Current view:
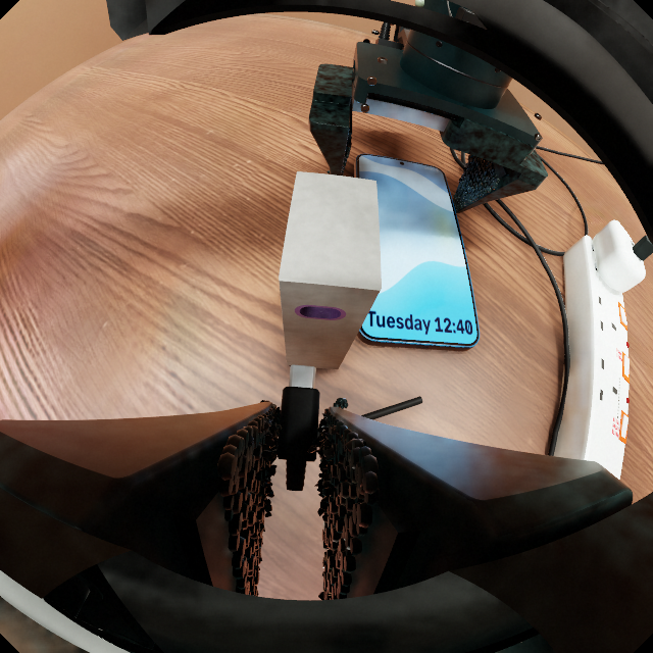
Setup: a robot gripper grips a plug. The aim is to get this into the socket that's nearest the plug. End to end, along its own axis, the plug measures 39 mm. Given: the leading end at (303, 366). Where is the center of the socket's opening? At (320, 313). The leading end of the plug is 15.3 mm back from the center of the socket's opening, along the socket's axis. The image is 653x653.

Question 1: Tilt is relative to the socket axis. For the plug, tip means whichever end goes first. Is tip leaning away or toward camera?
away
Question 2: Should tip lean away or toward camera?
toward
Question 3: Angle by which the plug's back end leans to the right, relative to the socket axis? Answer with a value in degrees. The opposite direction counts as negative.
+0.3
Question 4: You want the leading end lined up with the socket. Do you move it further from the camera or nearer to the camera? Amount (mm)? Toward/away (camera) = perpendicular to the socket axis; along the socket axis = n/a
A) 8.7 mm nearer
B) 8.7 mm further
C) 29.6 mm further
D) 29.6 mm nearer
A
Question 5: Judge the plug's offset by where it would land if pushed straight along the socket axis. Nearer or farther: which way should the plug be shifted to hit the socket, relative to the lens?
Nearer
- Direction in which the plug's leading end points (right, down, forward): [0.05, -0.90, 0.44]
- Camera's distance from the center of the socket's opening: 9.7 cm
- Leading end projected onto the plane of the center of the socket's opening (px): (306, 322)
